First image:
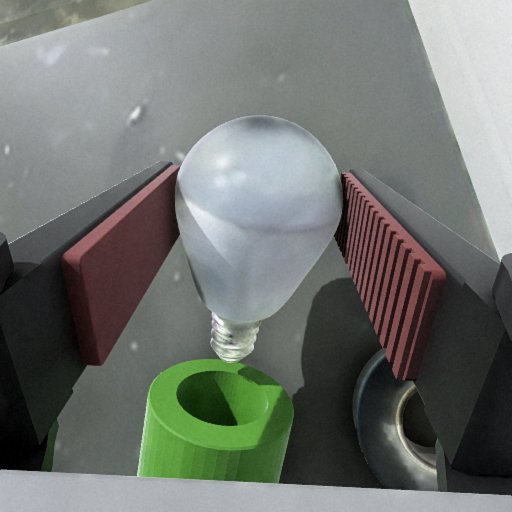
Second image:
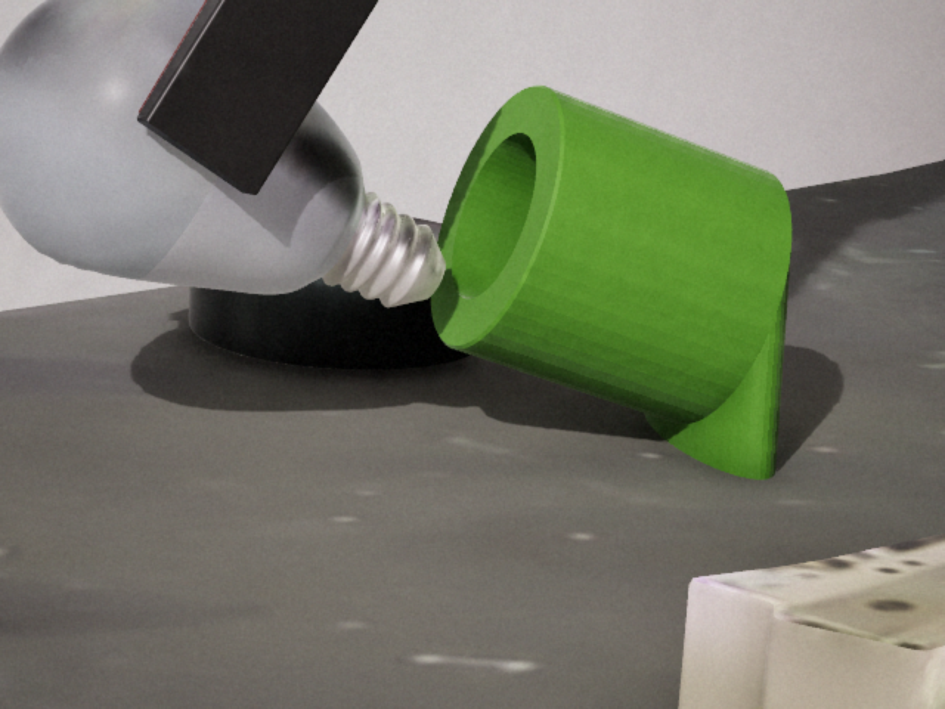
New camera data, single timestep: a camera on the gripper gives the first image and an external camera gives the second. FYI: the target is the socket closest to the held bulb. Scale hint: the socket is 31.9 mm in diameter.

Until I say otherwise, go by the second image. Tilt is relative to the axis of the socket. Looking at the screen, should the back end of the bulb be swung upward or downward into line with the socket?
downward

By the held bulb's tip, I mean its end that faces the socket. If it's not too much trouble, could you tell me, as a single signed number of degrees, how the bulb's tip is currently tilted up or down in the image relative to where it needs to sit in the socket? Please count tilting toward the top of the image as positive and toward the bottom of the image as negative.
-8°

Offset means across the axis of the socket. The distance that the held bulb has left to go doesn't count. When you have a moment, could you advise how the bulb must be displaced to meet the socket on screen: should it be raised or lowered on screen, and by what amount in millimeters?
Raised, 14 mm
